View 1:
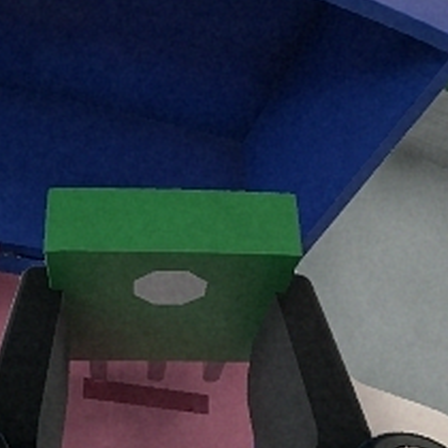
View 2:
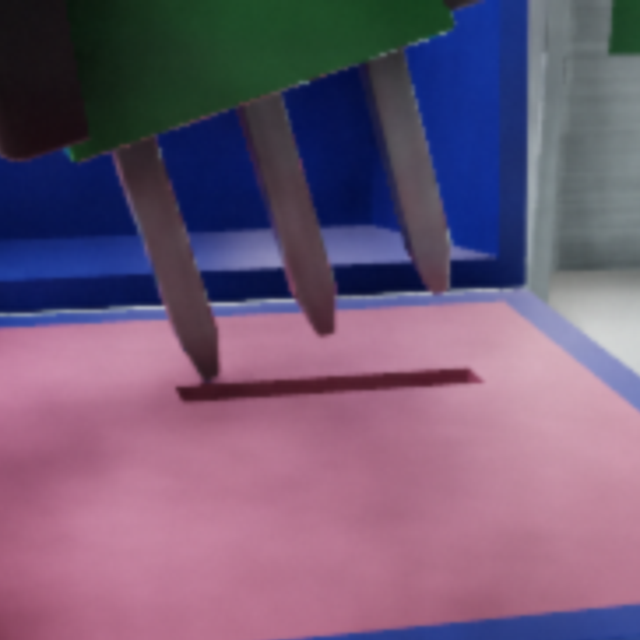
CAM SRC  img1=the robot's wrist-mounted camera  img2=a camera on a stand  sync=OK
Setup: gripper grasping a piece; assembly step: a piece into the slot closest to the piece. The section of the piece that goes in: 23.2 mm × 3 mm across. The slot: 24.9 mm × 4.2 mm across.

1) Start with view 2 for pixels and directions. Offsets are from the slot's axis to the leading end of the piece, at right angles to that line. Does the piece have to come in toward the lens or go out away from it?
in
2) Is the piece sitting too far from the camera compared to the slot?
Yes
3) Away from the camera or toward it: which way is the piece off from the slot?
away
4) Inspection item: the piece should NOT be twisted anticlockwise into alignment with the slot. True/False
True
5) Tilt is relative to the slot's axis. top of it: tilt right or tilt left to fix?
right
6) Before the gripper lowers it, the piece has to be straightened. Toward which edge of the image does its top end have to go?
Right
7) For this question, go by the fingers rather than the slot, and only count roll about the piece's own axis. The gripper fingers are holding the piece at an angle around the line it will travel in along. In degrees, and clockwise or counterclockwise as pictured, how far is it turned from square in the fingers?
2 degrees, counterclockwise
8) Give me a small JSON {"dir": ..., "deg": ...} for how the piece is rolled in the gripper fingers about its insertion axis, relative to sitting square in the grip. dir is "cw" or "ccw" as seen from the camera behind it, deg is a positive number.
{"dir": "ccw", "deg": 2}
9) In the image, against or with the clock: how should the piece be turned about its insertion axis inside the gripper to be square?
with the clock
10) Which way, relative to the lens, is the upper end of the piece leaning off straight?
Toward the lens
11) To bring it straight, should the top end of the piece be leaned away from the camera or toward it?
Lean it 4 degrees away from the camera.
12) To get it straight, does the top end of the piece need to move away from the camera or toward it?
Away
